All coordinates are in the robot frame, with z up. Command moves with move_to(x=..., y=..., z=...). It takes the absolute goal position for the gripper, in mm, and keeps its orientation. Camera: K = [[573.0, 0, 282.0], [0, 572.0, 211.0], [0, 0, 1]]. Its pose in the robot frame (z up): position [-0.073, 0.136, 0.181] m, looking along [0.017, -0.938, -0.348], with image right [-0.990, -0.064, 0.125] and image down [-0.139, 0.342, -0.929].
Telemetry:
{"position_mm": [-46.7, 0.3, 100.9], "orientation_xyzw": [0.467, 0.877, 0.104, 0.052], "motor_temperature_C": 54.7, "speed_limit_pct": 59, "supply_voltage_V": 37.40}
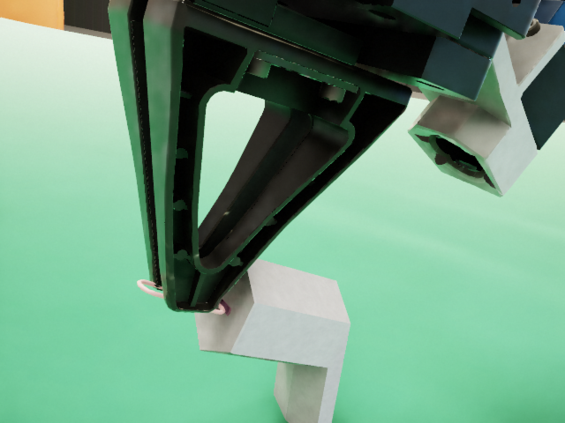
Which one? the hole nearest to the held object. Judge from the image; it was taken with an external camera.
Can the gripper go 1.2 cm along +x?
move_to(x=-34.7, y=0.3, z=100.9)
